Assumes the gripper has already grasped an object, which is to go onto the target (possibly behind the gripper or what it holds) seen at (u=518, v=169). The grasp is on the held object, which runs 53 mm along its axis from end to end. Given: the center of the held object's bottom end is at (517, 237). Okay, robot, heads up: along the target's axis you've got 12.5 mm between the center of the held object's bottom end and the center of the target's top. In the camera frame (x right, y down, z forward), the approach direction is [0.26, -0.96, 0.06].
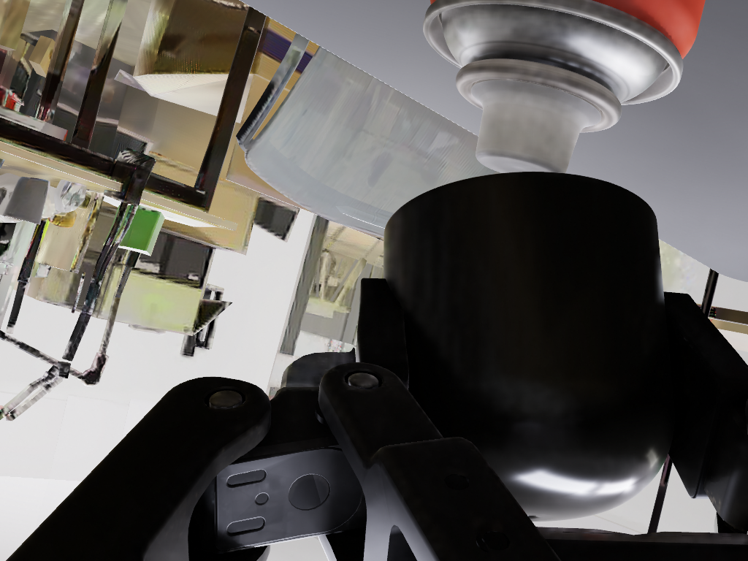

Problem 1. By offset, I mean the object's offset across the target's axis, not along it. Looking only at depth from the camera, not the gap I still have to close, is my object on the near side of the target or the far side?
It's on the far side.
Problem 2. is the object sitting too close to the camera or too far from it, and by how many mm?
too far from the camera, 2.3 mm
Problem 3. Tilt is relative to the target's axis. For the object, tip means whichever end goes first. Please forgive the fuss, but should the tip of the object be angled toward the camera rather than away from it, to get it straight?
Yes
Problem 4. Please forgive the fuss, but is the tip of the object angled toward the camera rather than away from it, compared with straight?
No
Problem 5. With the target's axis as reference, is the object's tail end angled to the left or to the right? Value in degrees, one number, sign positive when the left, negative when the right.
-15
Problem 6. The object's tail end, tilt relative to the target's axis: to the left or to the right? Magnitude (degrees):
15° right
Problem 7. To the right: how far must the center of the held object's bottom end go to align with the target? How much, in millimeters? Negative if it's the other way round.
-3.1
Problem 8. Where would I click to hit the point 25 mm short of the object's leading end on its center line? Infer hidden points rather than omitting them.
(522, 360)
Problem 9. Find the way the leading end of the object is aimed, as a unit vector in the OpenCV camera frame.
[0.03, -0.92, 0.38]
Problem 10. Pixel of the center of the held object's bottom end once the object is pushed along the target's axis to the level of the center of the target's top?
(533, 175)
